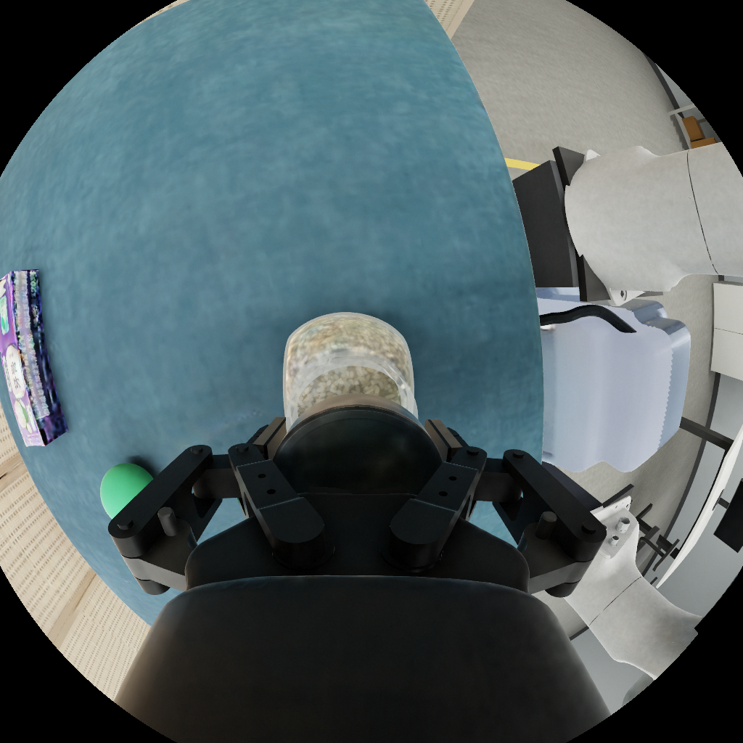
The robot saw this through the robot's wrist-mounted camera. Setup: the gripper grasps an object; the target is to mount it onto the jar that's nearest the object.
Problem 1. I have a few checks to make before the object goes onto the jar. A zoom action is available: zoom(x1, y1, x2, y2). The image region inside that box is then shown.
zoom(200, 290, 500, 590)
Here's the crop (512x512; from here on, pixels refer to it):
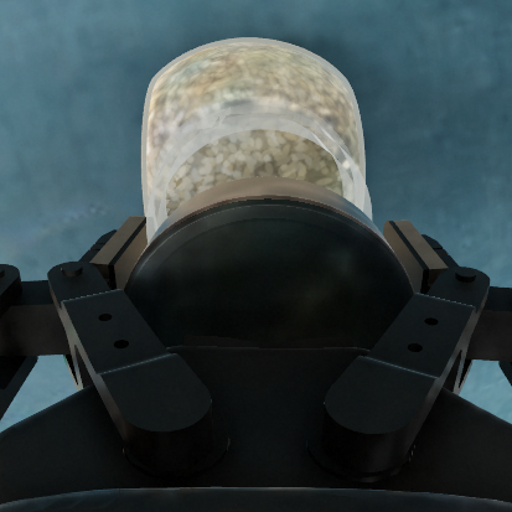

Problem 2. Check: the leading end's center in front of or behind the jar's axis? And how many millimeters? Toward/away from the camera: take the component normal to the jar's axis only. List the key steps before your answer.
Leading end at (268, 305), jar at (261, 230)
Gap along the axis ≈ 14.9 mm
Pushed straight on, it lands at (263, 276)
Its miss has a component of 45.1 px away from the viewer
Scale that way ≈ 3.3 px/mm
Offset = 45.1 / 3.3 = 13.7 mm
=> 13.7 mm behind

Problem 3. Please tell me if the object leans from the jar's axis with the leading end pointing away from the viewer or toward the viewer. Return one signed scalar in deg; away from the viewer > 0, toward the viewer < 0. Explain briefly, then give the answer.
If it were straight, the object would be seen about 33° from end-on
It's seen about 26° from end-on
Its tail end leans 33 - 26 = 7° toward the viewer, so its leading end points away from the viewer
=> 7

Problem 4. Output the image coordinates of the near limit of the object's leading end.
(245, 177)

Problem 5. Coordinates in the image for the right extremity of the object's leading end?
(398, 281)

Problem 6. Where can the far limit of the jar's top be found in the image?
(279, 323)

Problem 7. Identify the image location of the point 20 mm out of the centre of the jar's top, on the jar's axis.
(268, 266)

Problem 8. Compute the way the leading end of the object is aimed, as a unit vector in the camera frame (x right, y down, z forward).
[-0.05, -0.12, 0.99]

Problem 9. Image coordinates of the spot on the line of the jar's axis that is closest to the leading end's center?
(266, 256)

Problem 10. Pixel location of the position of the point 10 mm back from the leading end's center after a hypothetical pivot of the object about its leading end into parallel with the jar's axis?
(272, 328)
